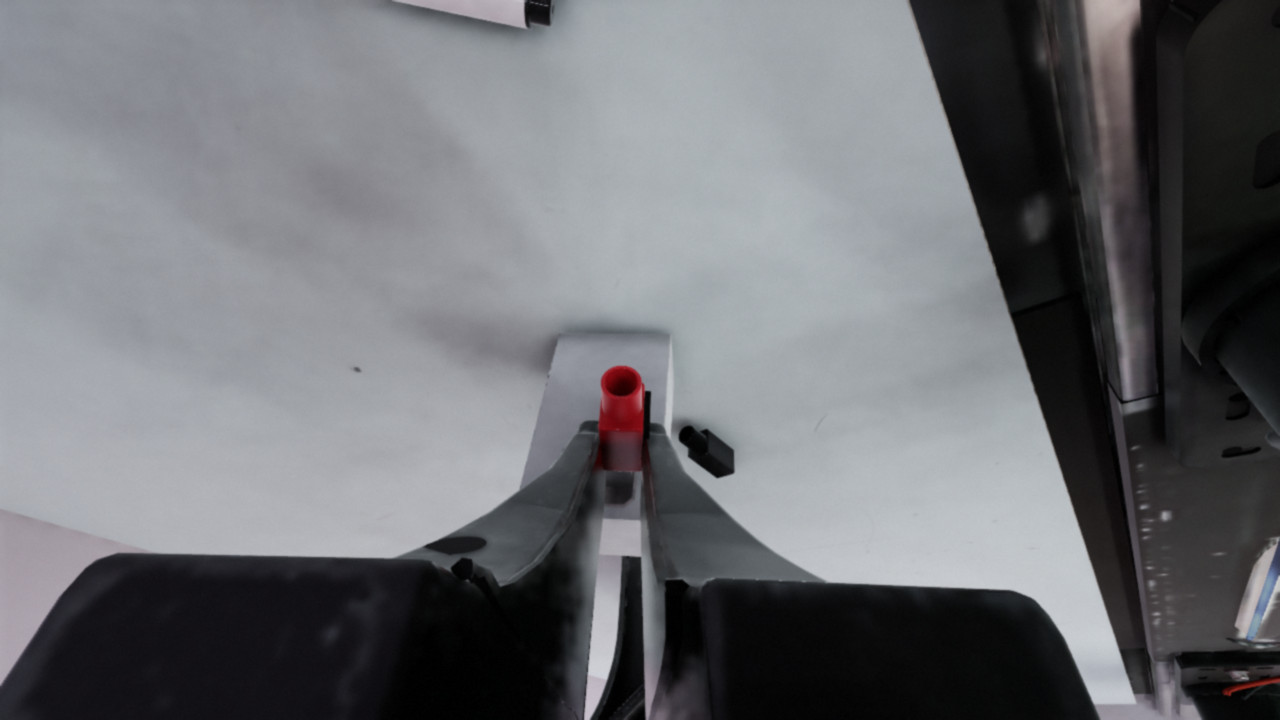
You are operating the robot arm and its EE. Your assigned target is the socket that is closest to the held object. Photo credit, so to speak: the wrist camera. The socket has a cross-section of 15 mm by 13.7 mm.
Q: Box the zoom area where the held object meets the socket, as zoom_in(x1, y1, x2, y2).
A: zoom_in(520, 320, 760, 560)
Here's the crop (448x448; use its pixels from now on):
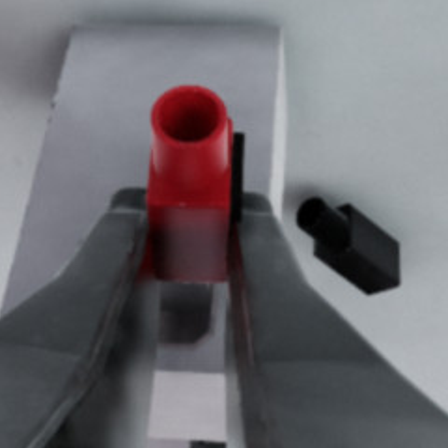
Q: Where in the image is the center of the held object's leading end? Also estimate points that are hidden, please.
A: [199, 239]
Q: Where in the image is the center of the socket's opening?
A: [171, 299]
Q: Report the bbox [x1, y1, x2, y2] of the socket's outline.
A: [123, 257, 216, 345]
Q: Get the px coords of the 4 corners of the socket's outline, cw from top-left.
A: [137, 257], [216, 260], [207, 345], [123, 340]
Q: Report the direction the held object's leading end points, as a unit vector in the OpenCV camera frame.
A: [-0.01, 0.58, 0.81]
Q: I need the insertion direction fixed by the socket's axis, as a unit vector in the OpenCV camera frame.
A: [0.09, 0.64, 0.77]
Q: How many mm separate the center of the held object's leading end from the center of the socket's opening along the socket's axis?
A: 21.4 mm
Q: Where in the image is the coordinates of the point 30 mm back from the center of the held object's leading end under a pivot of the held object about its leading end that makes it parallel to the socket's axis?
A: [173, 116]
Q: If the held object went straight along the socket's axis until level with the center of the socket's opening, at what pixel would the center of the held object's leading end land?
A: [212, 305]
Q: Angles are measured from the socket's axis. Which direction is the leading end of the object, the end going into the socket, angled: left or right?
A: left
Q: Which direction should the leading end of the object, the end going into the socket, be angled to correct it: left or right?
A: right
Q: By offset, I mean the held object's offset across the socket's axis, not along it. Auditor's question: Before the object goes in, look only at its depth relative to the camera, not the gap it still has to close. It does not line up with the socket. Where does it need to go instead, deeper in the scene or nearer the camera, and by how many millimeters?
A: Deeper in the scene, 2.9 mm
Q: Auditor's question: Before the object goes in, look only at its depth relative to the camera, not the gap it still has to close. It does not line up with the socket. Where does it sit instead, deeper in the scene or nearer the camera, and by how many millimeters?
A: Nearer the camera, 2.9 mm
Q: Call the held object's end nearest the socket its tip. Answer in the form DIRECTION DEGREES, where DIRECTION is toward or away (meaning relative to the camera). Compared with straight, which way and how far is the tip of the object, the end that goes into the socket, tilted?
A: away 5.1
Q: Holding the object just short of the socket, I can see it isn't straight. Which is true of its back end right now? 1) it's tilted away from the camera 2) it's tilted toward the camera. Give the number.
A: 2
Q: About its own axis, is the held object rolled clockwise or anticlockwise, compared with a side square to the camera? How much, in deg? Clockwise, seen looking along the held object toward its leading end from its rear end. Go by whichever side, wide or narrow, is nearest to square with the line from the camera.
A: clockwise, 4.8°
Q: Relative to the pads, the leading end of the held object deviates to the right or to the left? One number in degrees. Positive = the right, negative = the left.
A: -0.2
